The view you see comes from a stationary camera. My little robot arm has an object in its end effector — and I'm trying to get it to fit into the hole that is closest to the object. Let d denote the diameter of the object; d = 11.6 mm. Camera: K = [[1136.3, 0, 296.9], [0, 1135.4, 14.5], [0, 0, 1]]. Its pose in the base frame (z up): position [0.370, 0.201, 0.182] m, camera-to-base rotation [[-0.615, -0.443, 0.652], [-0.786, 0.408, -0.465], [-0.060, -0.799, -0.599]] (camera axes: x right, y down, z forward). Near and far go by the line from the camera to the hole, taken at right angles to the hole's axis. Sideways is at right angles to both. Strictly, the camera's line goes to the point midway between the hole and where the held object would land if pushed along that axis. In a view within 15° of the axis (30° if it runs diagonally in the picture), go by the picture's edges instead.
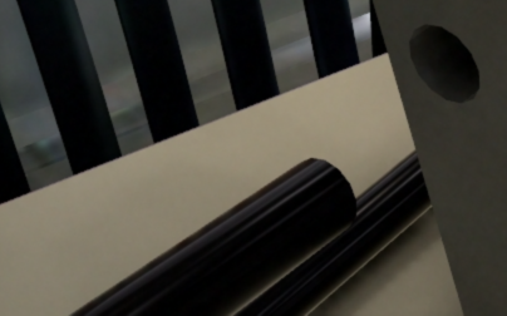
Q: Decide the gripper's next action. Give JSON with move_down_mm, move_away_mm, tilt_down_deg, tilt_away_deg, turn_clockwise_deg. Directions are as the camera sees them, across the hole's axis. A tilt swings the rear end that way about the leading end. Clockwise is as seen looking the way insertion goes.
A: {"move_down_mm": -4.2, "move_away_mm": -4.9, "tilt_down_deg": 3, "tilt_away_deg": 12, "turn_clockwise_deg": 0}
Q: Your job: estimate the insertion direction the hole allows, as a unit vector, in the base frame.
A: [0.13, -0.99, 0.00]
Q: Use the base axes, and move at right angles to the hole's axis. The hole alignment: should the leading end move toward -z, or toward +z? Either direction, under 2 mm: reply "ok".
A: +z
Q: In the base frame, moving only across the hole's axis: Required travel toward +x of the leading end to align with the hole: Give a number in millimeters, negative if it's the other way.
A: +0.6
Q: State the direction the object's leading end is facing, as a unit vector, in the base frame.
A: [0.21, -0.96, -0.20]
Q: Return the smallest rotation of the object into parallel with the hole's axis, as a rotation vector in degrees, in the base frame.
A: [-11, -2, -5]
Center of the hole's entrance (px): [443, 64]
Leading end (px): [324, 194]
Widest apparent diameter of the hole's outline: 89 px
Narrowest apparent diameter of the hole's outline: 54 px
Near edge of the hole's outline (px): [466, 46]
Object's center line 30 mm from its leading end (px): [177, 298]
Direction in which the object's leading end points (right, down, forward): [0.63, -0.33, 0.70]
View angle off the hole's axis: 52 degrees
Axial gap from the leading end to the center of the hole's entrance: 27.9 mm
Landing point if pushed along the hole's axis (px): [445, 97]
